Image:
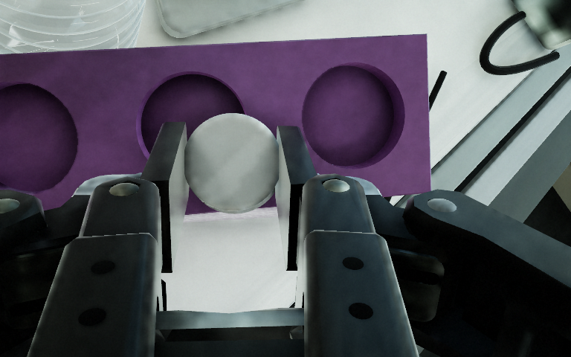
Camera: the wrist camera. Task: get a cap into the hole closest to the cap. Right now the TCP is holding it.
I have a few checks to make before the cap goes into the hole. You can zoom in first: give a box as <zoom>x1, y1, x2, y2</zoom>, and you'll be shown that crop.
<zoom>50, 10, 360, 320</zoom>
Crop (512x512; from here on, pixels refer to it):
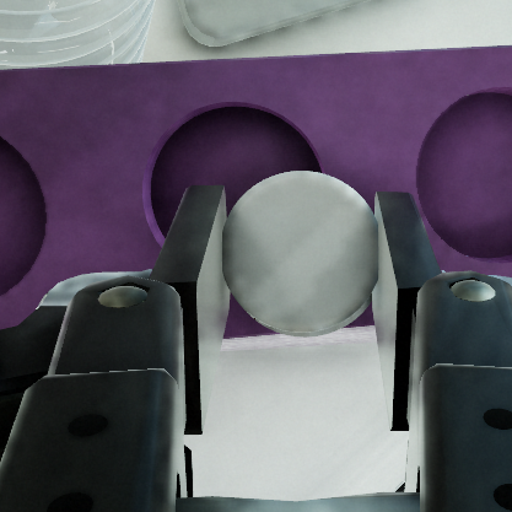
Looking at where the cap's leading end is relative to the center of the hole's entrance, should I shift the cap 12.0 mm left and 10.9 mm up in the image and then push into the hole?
Not yet. Tilt the cap's rear end 4 deg right and 10 deg down in the image, pivoting on its leading end. Then make that move, and push it straight in.
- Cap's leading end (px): (305,258)
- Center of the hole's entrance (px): (236,194)
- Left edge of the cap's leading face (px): (226,260)
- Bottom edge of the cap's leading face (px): (306,337)
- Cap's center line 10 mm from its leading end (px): (303,253)
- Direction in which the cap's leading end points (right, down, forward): [-0.06, 0.05, 1.00]
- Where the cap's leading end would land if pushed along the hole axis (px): (303,254)
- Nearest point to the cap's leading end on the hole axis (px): (234,195)
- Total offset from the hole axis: 16.2 mm
